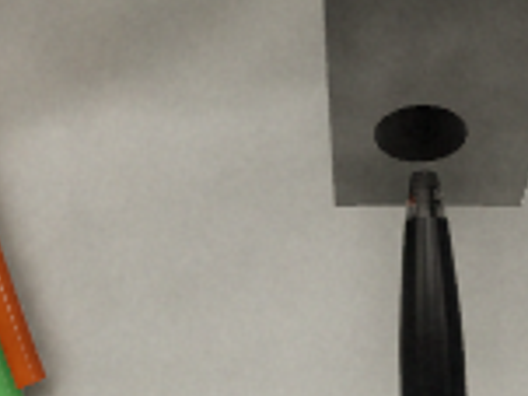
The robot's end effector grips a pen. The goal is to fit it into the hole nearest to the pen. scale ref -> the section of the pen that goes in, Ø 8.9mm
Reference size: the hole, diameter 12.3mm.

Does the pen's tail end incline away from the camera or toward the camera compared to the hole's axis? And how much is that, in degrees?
21° away
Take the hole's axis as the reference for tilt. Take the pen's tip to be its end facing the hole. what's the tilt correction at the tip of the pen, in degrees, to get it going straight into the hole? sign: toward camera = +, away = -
-21°
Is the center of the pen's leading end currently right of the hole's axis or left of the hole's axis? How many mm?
0.2 mm right
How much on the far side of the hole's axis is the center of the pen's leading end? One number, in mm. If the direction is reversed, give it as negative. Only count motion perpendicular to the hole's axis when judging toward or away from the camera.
4.0
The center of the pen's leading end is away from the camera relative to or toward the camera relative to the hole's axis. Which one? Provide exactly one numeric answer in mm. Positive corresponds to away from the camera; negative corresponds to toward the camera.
4.0
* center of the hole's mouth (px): (420, 134)
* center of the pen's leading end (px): (424, 171)
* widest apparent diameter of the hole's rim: 94 px
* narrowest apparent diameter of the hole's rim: 57 px
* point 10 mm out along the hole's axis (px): (424, 197)
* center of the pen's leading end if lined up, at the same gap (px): (421, 153)
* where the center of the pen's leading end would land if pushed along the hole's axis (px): (423, 152)
